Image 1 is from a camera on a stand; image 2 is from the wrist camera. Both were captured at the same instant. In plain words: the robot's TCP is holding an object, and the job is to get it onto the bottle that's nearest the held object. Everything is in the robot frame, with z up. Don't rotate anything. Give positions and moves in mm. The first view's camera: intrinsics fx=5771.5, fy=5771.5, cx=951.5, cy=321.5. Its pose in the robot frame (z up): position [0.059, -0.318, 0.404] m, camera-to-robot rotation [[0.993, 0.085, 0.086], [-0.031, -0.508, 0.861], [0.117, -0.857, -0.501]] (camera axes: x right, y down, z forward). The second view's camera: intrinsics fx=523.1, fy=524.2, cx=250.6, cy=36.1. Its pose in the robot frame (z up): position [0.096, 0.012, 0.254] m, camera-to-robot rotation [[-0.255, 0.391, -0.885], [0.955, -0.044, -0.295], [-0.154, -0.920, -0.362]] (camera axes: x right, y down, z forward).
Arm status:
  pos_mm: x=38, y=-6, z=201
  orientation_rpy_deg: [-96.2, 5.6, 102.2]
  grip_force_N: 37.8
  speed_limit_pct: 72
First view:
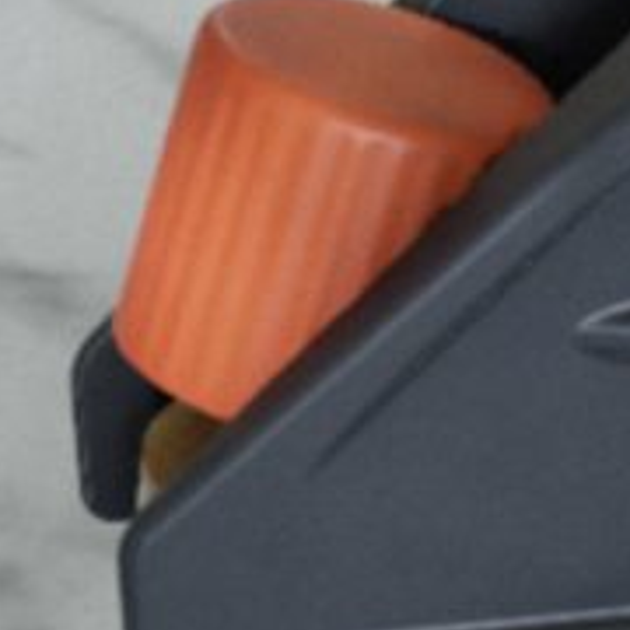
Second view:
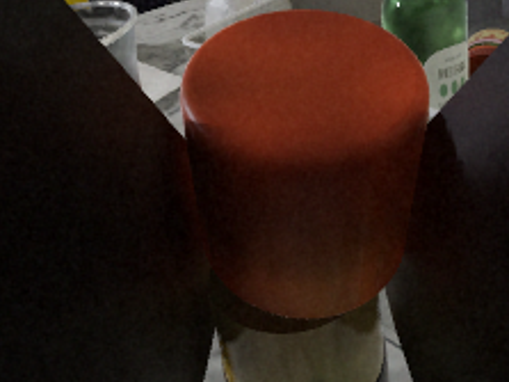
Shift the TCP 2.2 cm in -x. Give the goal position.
x=16, y=-6, z=201

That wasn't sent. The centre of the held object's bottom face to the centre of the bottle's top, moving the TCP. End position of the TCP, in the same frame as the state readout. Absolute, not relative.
x=39, y=-8, z=196
